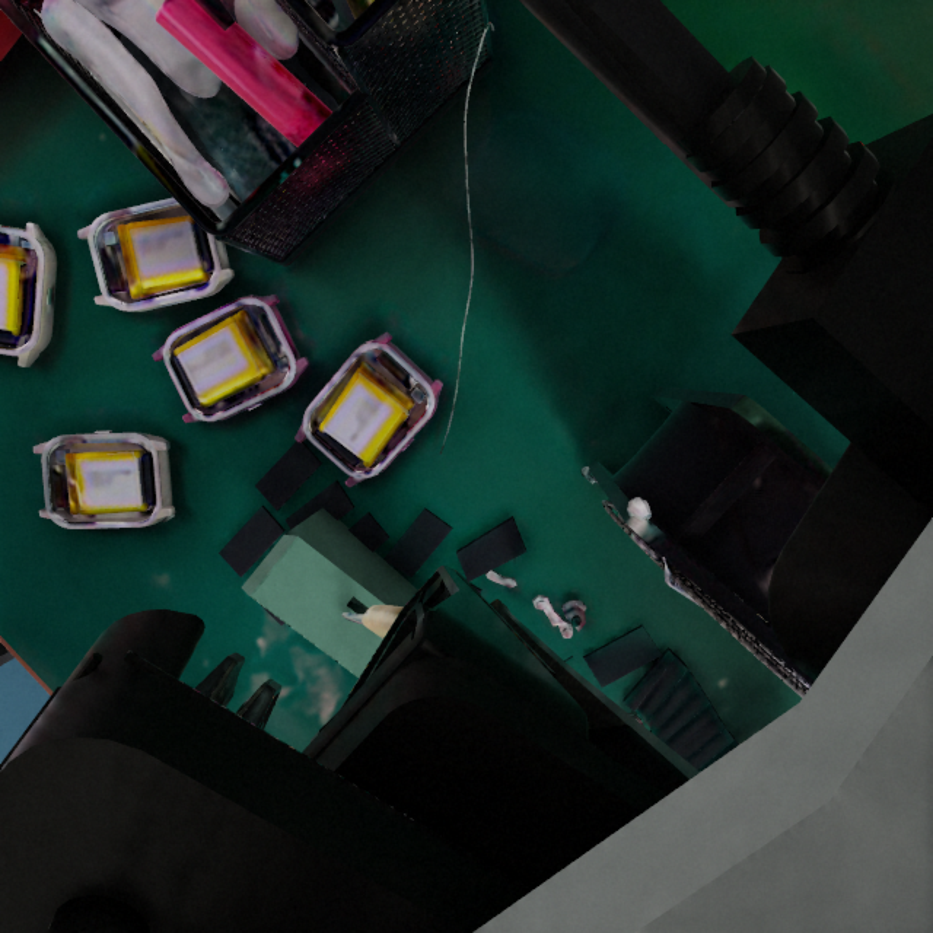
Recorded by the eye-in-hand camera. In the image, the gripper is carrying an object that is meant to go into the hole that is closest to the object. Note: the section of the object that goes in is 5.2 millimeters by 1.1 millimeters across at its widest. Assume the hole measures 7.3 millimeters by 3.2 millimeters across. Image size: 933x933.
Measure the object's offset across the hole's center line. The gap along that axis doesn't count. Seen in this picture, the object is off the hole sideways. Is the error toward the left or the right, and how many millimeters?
Toward the left, 4.1 mm
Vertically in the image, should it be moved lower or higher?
Higher
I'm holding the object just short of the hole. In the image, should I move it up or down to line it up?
up
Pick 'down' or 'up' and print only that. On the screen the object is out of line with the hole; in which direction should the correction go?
up
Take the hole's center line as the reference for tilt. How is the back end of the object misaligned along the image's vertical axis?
Tilted up
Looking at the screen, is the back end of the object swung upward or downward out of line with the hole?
upward
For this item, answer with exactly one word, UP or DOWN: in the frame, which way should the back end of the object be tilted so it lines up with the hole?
DOWN
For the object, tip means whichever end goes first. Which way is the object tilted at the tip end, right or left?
Left
